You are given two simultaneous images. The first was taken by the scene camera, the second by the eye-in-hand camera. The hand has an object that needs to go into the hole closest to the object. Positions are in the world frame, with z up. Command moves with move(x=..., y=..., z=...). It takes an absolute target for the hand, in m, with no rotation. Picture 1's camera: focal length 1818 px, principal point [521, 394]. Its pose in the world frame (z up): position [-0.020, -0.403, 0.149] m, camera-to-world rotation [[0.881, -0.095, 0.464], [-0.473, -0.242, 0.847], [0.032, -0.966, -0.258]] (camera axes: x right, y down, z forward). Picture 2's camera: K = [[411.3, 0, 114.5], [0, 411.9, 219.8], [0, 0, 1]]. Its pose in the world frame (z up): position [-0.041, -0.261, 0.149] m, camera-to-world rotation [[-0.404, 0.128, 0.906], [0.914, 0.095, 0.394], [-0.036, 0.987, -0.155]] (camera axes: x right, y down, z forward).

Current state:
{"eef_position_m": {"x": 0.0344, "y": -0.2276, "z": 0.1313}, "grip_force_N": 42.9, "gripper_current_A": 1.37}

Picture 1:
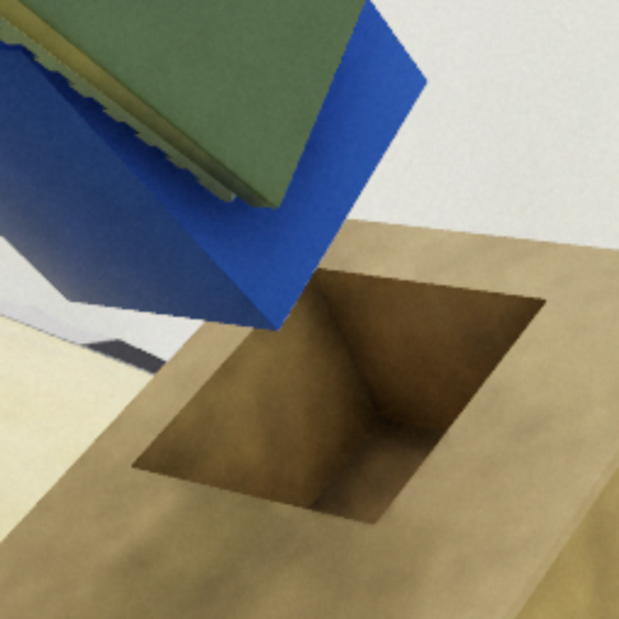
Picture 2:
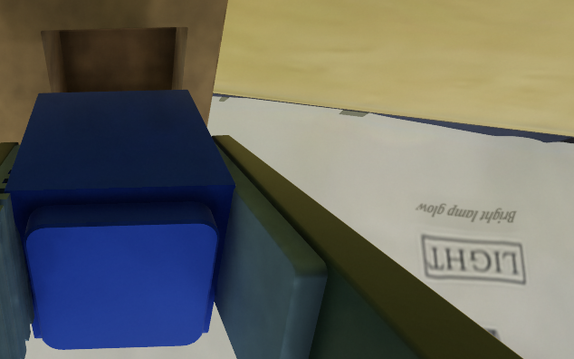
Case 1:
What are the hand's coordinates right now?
{"x": 0.0344, "y": -0.2276, "z": 0.1313}
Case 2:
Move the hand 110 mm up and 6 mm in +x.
move(x=0.0404, y=-0.2276, z=0.2413)
